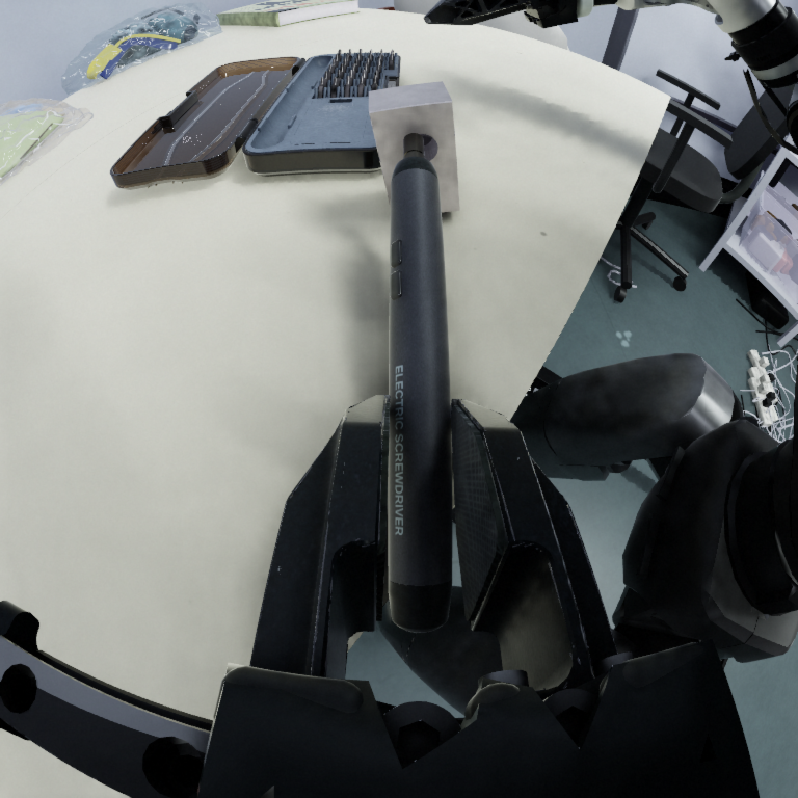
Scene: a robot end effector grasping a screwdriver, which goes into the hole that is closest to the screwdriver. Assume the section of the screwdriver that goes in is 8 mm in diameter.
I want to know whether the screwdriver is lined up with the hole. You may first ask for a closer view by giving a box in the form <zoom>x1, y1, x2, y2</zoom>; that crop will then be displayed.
<zoom>340, 80, 450, 190</zoom>
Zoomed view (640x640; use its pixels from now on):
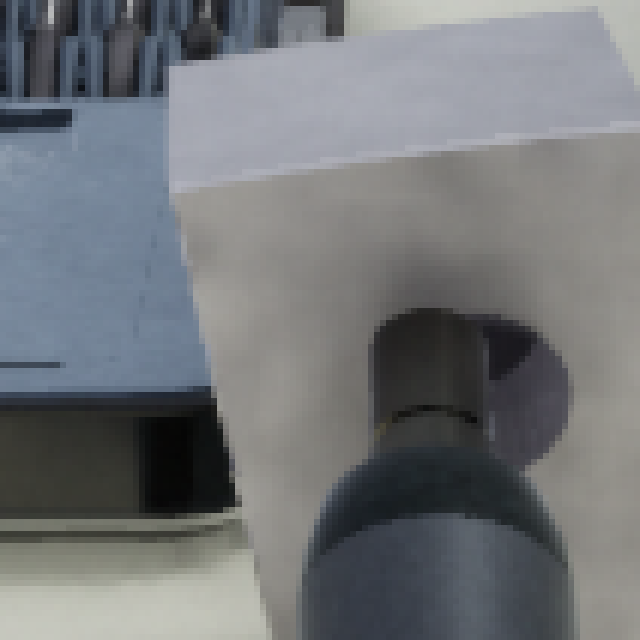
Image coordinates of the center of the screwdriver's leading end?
(428, 346)
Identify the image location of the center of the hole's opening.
(469, 401)
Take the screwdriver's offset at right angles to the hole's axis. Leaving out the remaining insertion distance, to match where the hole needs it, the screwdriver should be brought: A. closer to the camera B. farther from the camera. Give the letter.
B
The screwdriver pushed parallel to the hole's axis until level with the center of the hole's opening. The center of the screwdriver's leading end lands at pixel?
(426, 335)
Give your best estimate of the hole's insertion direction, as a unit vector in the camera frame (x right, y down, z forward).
[-0.06, -0.90, 0.44]
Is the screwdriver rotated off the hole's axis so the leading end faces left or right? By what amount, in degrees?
6° right
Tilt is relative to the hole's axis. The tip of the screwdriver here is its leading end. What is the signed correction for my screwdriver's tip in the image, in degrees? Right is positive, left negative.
-6°
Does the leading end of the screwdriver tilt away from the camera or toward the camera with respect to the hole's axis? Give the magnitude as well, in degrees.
13° toward
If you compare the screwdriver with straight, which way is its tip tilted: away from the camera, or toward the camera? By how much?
Toward the camera, 13 degrees
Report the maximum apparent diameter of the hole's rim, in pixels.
204
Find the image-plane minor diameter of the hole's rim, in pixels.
170
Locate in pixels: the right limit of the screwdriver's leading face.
(488, 339)
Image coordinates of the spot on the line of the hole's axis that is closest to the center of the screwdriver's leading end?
(472, 413)
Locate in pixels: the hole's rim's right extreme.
(571, 384)
